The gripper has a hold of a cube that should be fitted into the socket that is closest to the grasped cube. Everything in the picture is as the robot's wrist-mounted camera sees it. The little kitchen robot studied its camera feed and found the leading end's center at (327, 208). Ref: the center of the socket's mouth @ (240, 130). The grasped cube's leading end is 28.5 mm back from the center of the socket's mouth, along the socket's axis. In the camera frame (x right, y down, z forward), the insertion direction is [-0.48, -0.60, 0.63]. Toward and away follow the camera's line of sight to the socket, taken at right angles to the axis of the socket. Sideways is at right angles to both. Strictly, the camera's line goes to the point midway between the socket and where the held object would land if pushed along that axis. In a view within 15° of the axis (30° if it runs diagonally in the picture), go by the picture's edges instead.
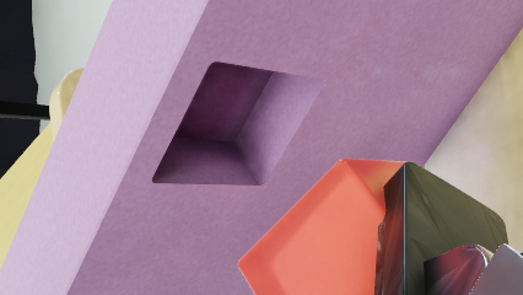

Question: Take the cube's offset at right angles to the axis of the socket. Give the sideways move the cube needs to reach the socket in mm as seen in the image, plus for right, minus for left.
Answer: -5 mm
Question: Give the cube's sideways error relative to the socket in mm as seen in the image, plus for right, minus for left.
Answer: +5 mm
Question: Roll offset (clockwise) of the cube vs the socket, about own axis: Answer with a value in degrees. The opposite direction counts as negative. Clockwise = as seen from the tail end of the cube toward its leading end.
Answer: 10
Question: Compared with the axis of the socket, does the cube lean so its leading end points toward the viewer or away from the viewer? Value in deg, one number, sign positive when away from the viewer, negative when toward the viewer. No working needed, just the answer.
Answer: -13
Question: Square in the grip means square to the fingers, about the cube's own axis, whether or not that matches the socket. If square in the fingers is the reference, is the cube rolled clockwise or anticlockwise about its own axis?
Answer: clockwise
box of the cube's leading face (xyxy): [232, 154, 413, 263]
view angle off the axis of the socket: 50°
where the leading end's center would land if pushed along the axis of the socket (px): (260, 116)
